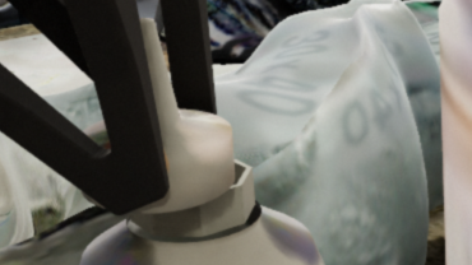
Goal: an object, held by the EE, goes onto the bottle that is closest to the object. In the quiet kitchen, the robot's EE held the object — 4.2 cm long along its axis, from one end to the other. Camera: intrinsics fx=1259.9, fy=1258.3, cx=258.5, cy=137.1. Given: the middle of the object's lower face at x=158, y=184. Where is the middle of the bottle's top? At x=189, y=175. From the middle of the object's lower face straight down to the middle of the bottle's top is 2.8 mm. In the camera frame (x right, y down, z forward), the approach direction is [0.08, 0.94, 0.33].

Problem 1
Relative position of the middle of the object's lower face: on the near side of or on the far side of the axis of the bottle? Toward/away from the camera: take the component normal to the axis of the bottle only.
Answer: near side
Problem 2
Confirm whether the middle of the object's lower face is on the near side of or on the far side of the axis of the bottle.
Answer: near side
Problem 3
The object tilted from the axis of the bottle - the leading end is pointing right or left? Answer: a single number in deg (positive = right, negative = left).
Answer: -1
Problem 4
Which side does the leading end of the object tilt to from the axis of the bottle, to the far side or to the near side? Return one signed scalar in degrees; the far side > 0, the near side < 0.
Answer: 1
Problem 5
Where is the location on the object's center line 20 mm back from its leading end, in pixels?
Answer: x=151, y=106
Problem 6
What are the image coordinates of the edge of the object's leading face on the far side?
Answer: x=156, y=156
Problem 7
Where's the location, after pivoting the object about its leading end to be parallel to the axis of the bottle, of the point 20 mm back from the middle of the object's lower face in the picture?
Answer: x=149, y=105
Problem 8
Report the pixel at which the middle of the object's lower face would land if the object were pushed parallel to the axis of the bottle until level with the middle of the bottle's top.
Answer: x=159, y=195
